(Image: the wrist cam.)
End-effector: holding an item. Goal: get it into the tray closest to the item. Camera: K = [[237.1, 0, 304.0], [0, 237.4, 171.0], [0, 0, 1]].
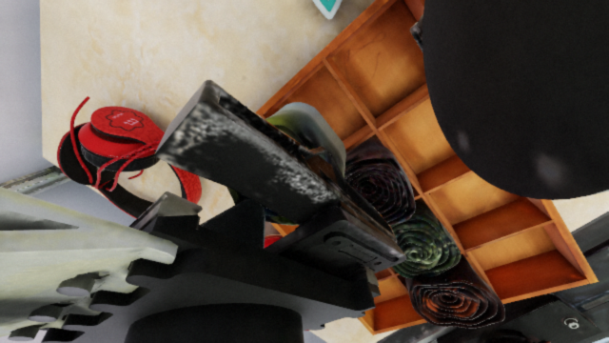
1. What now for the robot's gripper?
Tilt the item's rear end 3° to the left and 2° toward the top of the picture, pivoting on its leading end. Shift the item 11 mm to the right and 20 mm toward the top of the picture. Then guide it straight in.
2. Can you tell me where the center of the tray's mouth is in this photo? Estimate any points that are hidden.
(315, 122)
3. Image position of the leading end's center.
(297, 151)
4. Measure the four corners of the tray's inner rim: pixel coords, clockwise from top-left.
(262, 114), (321, 60), (373, 131), (310, 173)
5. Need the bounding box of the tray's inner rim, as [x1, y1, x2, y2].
[262, 60, 373, 173]
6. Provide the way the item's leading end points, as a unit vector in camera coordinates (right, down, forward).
[0.18, -0.45, 0.88]
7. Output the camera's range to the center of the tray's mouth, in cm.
24.6 cm
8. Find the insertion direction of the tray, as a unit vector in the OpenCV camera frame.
[0.24, -0.41, 0.88]
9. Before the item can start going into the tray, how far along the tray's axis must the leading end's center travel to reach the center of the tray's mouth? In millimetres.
Hard to tell from this far: about 28 to 53 mm. A closer look would help.
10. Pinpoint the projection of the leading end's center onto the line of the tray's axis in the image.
(308, 130)
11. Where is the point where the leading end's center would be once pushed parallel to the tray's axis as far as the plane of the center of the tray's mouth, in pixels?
(305, 141)
